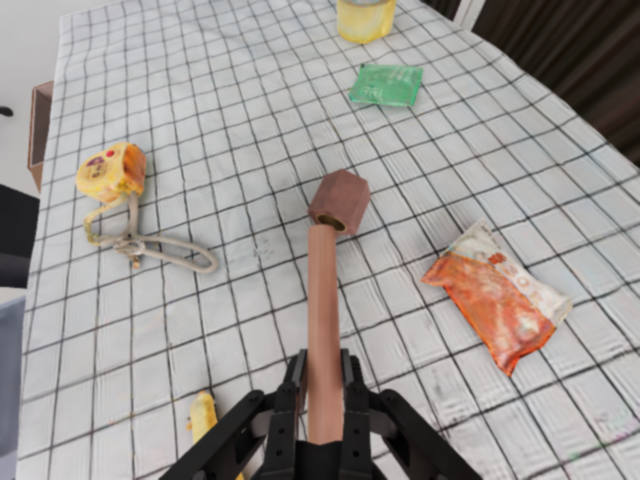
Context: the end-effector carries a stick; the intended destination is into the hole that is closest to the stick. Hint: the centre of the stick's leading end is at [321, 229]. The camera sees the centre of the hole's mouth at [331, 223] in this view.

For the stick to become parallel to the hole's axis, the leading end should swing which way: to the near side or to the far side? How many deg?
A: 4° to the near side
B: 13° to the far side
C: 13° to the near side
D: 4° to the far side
A

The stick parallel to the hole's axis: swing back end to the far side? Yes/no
yes

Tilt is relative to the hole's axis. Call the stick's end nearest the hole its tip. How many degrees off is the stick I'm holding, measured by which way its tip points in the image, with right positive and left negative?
-24°

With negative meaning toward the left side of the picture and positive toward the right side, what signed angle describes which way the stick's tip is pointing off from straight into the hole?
-24°

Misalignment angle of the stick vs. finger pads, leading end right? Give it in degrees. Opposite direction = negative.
0

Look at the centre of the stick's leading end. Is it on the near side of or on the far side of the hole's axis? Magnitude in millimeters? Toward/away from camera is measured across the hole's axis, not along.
Hard to tell from this view: probably between 3.0 mm to the near side and 8.0 mm to the far side. I'd look again from closer, or from another side.

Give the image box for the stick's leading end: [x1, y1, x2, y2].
[307, 223, 334, 233]

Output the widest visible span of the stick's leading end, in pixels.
27

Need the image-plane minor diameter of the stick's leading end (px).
10

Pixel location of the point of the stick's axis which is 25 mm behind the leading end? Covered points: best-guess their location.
[321, 254]

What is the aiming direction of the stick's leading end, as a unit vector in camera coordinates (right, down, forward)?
[-0.02, -0.95, 0.32]

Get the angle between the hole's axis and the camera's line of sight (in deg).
68

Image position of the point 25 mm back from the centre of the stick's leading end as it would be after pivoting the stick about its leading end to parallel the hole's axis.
[310, 252]

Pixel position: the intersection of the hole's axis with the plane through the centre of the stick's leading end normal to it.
[327, 230]

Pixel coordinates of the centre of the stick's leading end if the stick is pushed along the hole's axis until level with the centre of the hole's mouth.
[324, 221]
